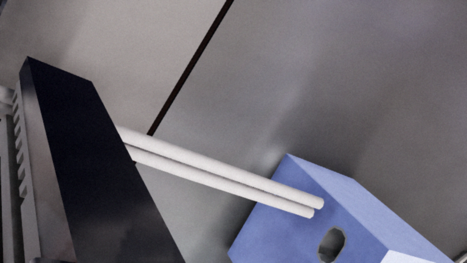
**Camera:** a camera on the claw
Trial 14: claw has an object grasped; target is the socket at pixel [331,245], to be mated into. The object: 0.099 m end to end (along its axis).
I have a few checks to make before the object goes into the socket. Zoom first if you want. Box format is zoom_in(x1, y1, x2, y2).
zoom_in(200, 73, 390, 263)
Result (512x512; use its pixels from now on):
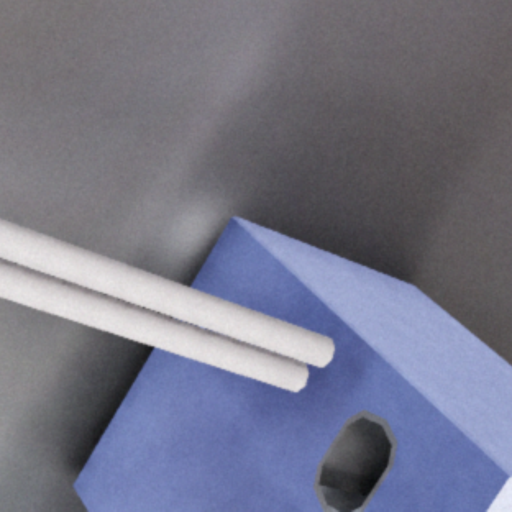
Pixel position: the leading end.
(314, 365)
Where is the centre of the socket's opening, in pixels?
(354, 465)
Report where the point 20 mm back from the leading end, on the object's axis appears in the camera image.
(152, 309)
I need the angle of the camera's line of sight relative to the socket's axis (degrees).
42
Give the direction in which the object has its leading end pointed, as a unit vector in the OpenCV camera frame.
[0.80, 0.33, 0.49]
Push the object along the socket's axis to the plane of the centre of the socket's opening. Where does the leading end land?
(363, 381)
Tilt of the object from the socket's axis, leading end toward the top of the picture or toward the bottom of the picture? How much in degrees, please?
1 degree down
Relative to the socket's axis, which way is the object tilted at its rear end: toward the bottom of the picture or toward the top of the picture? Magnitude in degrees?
1 degree up
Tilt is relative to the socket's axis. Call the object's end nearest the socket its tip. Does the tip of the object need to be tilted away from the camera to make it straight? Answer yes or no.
yes
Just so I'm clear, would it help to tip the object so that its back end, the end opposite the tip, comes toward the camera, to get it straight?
Yes
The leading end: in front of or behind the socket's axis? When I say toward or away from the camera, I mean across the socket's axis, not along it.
Behind
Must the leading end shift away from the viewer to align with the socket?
No
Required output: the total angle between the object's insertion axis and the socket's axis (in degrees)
3
